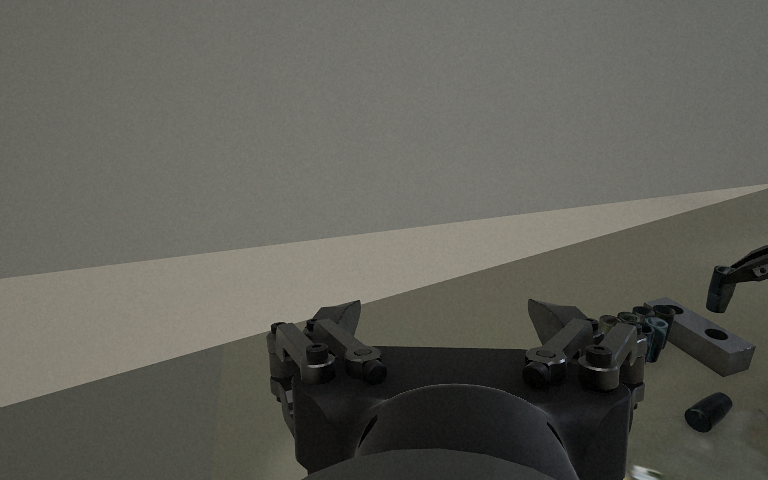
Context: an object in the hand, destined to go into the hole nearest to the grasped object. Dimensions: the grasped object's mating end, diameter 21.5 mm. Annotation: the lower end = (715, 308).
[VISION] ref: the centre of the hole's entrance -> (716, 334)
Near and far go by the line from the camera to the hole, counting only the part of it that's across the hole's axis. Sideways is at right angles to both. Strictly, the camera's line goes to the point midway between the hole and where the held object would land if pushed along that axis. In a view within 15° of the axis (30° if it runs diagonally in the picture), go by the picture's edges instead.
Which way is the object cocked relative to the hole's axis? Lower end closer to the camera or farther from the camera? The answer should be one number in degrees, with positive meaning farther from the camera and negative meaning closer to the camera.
0.6

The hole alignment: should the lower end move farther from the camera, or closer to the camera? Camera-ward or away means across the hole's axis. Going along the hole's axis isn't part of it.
Closer
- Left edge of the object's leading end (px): (705, 306)
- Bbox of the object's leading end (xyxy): [705, 304, 725, 313]
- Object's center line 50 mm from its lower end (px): (726, 271)
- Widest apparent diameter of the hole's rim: 24 px
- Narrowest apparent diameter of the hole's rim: 9 px
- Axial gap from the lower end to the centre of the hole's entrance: 26 mm
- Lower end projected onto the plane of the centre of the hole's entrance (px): (710, 327)
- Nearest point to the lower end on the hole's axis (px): (721, 315)
